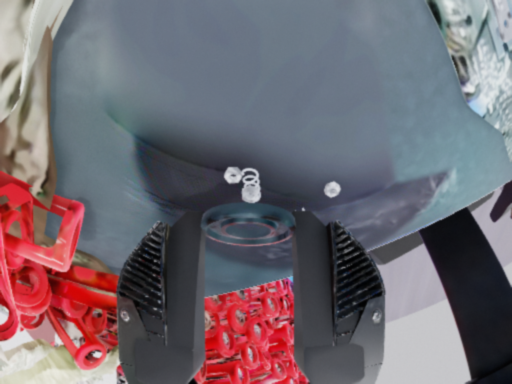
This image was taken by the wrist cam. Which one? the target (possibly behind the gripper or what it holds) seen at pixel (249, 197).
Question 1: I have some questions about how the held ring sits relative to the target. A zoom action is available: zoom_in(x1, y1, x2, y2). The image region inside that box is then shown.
zoom_in(190, 140, 320, 270)
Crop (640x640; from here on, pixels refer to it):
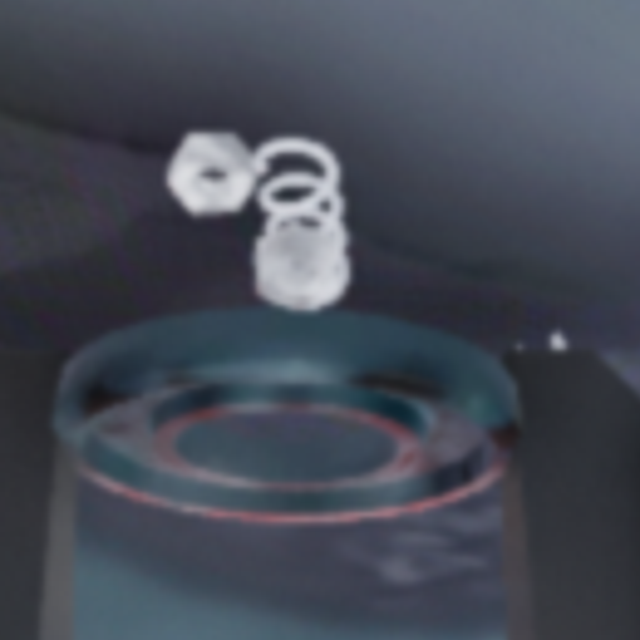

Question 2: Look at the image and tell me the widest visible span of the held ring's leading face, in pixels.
455 px

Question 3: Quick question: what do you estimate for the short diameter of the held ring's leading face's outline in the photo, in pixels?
166 px

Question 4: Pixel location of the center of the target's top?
[294, 280]

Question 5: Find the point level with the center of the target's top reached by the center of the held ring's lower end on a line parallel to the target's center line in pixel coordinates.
[289, 284]

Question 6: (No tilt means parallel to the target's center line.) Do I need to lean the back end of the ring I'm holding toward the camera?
Yes.

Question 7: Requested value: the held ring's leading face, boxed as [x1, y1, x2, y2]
[61, 307, 516, 473]

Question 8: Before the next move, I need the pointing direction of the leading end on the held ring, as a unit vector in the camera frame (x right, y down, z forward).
[0.01, -0.88, 0.47]

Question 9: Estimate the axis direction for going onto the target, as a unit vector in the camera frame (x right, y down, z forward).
[-0.01, -0.68, 0.74]

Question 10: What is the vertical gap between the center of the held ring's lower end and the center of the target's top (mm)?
18 mm

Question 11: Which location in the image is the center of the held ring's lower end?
[287, 404]

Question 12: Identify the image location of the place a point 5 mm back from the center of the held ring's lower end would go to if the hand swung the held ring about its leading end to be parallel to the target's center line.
[287, 442]

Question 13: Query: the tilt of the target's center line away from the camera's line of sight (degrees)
43.8°

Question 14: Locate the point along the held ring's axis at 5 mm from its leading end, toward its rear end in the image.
[286, 450]
